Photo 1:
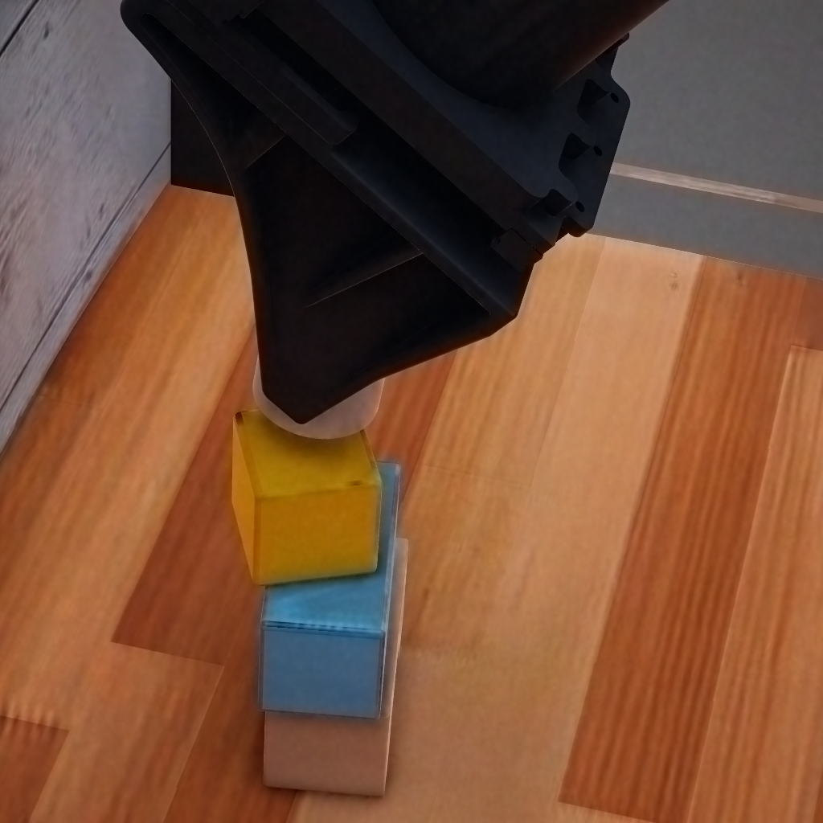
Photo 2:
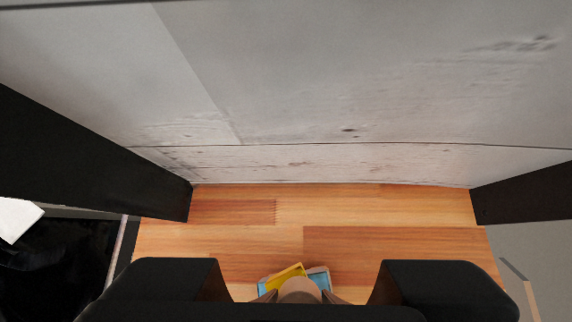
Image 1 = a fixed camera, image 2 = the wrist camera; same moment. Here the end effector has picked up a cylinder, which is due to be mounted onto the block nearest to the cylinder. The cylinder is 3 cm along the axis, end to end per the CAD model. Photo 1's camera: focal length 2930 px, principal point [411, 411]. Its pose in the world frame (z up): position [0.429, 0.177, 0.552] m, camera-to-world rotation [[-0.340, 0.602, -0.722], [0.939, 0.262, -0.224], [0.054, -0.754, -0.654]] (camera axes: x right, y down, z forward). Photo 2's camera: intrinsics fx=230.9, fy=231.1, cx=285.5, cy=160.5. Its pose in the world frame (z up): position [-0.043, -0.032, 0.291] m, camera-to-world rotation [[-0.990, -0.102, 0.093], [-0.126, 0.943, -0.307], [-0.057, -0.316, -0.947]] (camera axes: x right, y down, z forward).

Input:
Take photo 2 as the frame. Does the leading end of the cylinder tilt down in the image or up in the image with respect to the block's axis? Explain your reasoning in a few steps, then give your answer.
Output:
Leading end at [299, 299]
10 mm back along its center line: [299, 305]
If it were straight, that would be at [299, 303]
The difference has a component of 2.1 px down in the image
At about 1.84 px/mm, that's 2.1 / 1.84 = 1.1 mm
Its back end leans asin(1.1 / 10) = 6° that way, so its leading end points up in the image
So: Up

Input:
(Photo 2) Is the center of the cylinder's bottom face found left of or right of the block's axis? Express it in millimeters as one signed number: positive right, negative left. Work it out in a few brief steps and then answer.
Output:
Leading end at [299, 299], block at [291, 295]
Gap along the axis ≈ 9.7 mm
Pushed straight on, it lands at [299, 295]
Its miss has a component of 8.4 px right
Scale that way ≈ 1.42 px/mm
Offset = 8.4 / 1.42 = 5.9 mm
So: 5.9

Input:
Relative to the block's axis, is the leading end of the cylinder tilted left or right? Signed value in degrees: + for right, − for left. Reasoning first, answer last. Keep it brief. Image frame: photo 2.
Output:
Leading end at [299, 299]
10 mm back along its center line: [299, 305]
If it were straight, that would be at [299, 303]
The difference has a component of 0.0 px left
At about 1.61 px/mm, that's 0.0 / 1.61 = 0.0 mm
Its back end leans asin(0.0 / 10) = 0° that way
So: 0
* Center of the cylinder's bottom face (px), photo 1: [315, 397]
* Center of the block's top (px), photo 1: [307, 445]
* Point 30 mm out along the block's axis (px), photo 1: [311, 344]
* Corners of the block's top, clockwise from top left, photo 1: [232, 409], [356, 396], [383, 481], [256, 496]
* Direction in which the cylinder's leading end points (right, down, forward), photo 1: [-0.17, 0.73, 0.67]
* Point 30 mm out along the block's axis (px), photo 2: [289, 307]
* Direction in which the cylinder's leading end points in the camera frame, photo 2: [0.06, 0.20, 0.98]
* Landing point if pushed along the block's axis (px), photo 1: [314, 428]

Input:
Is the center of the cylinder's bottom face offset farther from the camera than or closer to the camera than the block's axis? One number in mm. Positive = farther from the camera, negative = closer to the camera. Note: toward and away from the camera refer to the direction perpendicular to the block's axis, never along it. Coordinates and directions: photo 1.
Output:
5.7

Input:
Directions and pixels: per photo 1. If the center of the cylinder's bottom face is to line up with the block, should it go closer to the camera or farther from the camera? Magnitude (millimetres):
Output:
Closer, 5.7 mm
